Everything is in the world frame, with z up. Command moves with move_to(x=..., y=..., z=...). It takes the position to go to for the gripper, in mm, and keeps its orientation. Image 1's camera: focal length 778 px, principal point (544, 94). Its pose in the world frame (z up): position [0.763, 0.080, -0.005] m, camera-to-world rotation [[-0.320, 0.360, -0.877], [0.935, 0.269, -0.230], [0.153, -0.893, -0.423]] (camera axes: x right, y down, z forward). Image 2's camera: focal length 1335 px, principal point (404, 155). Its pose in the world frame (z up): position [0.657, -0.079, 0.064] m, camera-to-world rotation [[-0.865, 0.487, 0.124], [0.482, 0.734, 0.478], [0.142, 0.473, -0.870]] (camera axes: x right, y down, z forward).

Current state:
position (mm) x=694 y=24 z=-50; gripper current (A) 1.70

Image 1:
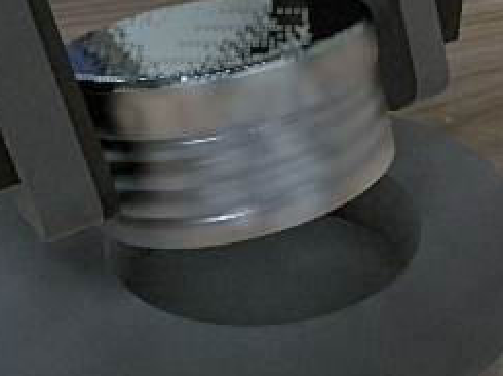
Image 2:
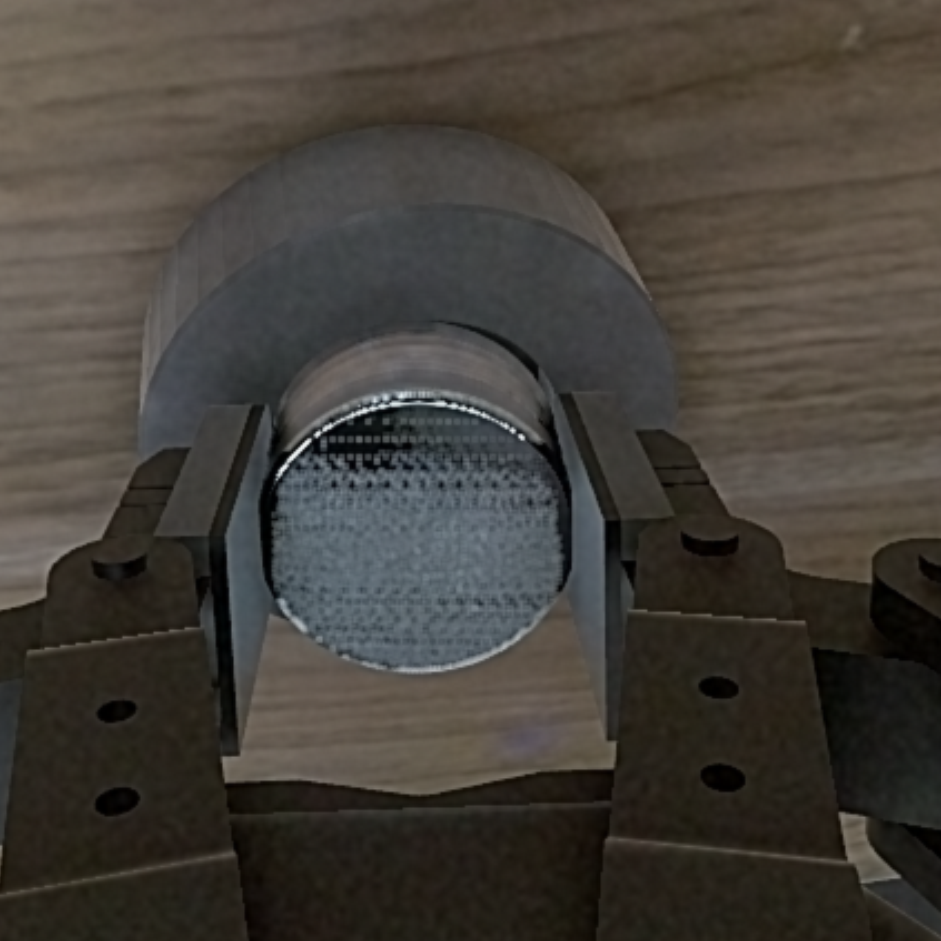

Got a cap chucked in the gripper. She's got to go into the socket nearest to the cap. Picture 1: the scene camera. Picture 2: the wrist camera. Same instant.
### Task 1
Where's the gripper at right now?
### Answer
x=694 y=24 z=-50

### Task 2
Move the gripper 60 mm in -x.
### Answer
move_to(x=634, y=24, z=-50)

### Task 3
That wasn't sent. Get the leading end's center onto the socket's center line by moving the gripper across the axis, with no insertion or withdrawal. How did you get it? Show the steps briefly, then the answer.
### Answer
Now at x=694 y=24 z=-50
Move by x=1 y=4 z=0
x: 694 + 1 = 695
y: 24 + 4 = 28
z: -50 + 0 = -50
Answer: move_to(x=695, y=28, z=-50)
